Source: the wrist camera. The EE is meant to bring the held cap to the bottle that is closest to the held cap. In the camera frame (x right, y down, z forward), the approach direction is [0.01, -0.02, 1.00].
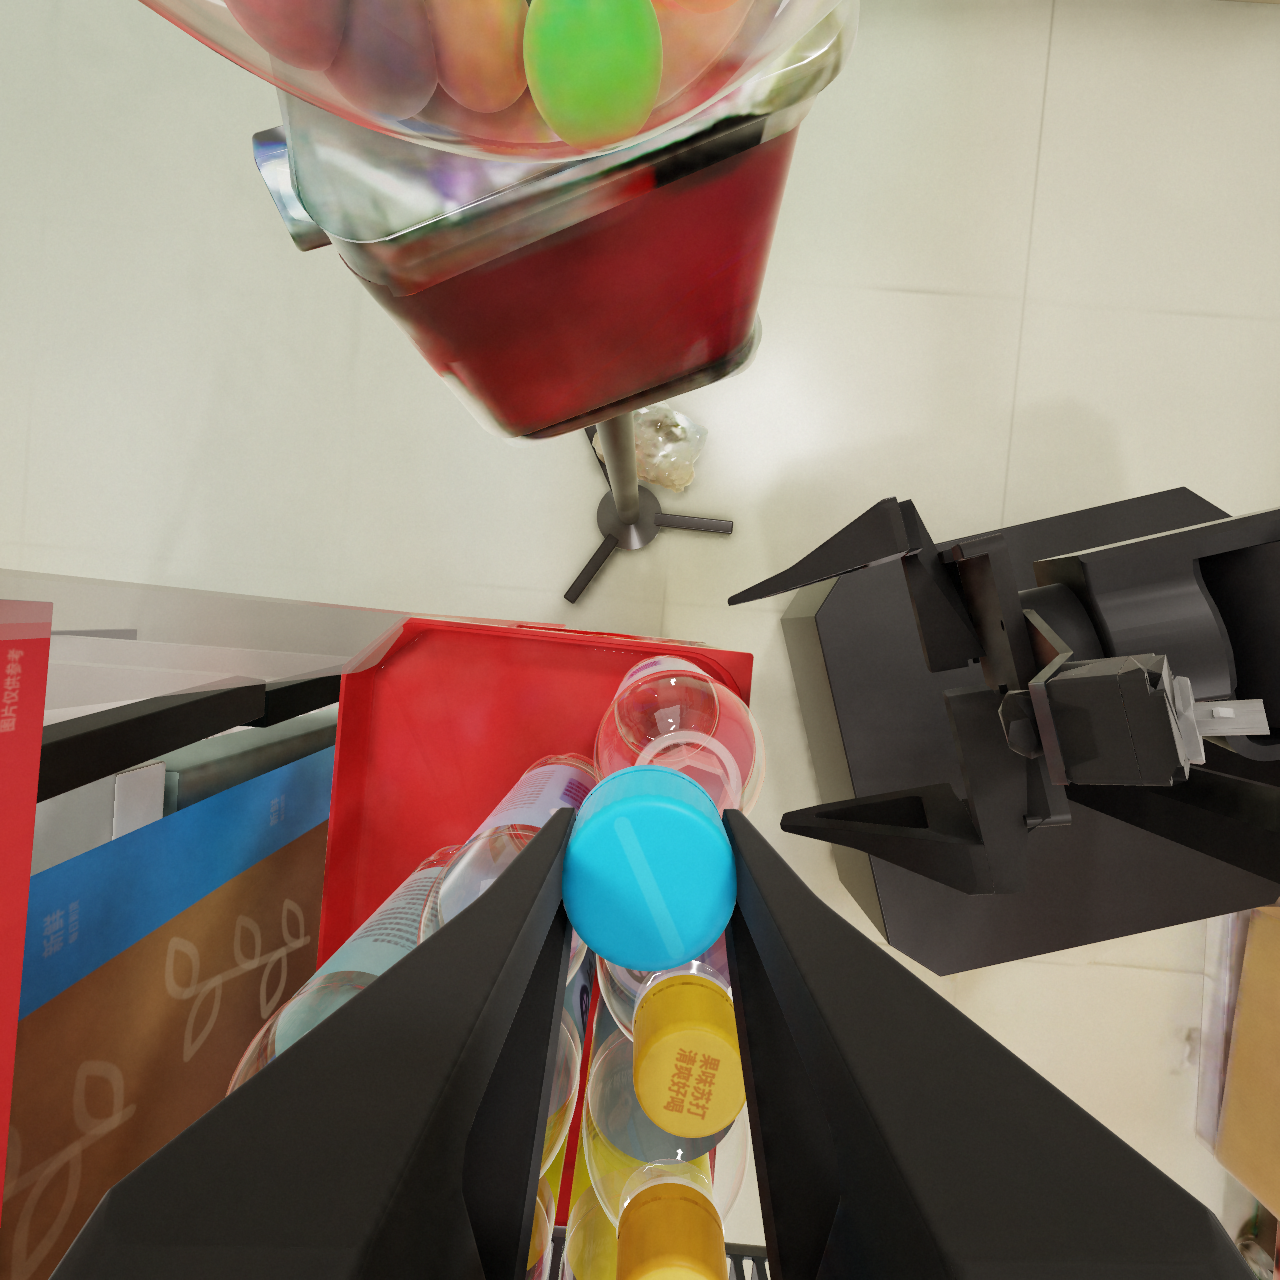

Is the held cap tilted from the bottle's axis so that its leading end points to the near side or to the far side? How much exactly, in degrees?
near side, 0.1°
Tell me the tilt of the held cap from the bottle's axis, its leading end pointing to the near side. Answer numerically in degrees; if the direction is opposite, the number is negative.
0.1
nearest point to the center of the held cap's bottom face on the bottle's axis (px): (703, 857)
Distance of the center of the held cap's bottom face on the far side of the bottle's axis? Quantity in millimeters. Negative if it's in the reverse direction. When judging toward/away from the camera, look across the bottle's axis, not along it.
-4.7
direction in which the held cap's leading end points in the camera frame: [0.01, -0.02, 1.00]
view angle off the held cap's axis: 20.5°
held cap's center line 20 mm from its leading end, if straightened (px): (648, 886)
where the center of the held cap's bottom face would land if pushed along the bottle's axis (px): (647, 793)
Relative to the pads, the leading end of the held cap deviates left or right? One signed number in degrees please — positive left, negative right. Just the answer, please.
0.4
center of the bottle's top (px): (691, 806)
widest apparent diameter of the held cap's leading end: 151 px
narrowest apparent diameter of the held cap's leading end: 149 px
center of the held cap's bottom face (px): (648, 840)
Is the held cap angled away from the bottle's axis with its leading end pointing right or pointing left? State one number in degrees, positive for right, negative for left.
-0.3
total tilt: 0.4°
